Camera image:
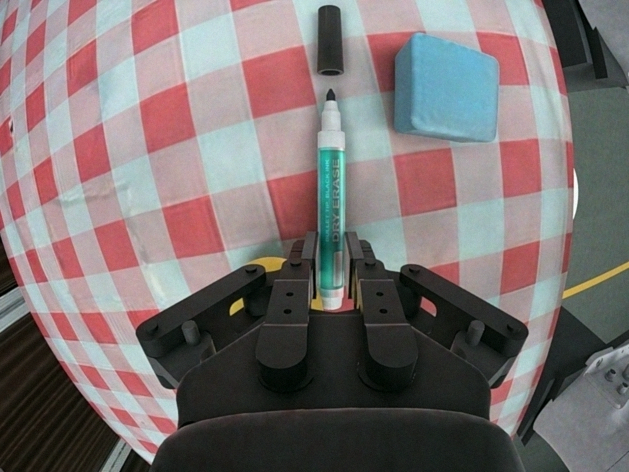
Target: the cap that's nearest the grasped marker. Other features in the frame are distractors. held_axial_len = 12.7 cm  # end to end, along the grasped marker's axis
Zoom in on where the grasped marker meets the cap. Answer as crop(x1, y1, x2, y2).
crop(270, 50, 370, 150)
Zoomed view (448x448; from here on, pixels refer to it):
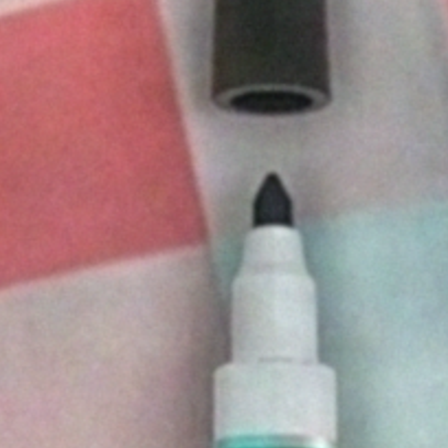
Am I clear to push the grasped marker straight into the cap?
No. Swing the grasped marker's back end 7° to the far side, pivoting on its leading end. Shift the grasped marker 4.5 mm to the far side. Then guide it straight in.
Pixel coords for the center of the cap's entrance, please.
(271, 101)
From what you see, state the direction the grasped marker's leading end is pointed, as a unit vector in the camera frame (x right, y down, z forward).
[-0.01, -0.98, -0.18]
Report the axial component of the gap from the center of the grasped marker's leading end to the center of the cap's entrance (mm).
11.3 mm
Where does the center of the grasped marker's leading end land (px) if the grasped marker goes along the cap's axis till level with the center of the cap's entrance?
(271, 91)
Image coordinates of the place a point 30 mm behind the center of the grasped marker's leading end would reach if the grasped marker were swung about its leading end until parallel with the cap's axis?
(274, 402)
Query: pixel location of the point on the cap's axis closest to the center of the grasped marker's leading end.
(272, 181)
